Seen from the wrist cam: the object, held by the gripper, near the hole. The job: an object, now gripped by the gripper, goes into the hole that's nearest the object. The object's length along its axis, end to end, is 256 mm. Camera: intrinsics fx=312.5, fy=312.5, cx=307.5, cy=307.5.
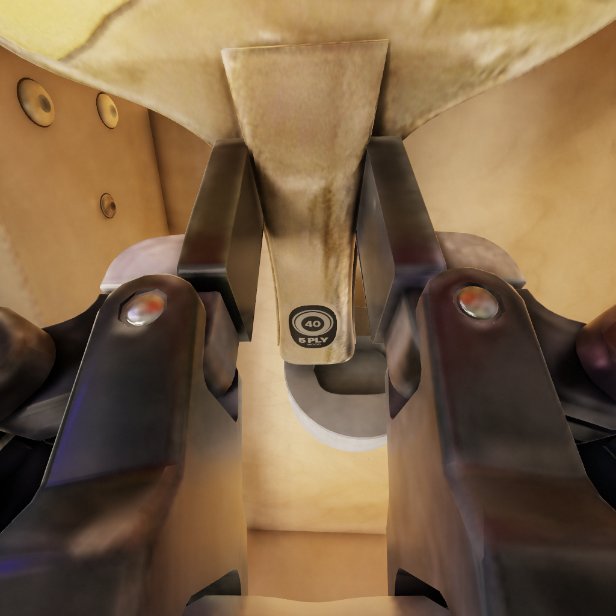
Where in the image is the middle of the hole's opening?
(355, 363)

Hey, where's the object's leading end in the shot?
(316, 340)

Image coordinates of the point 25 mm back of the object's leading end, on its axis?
(316, 305)

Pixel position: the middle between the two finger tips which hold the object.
(308, 179)

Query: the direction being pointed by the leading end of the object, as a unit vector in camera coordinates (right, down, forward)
[0.02, 0.60, 0.80]

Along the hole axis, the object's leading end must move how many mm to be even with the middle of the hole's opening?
9.0 mm

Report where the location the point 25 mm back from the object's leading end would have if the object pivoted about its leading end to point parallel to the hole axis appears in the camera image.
(316, 306)

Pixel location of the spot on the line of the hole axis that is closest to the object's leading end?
(357, 353)

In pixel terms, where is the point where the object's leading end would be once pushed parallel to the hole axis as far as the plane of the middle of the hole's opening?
(316, 350)

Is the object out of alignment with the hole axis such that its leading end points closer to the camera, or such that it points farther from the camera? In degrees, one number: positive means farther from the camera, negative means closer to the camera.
-0.8

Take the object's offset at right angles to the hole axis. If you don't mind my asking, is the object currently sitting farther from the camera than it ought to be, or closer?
farther

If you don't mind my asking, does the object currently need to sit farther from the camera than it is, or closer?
closer

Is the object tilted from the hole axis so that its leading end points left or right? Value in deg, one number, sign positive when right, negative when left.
0.3
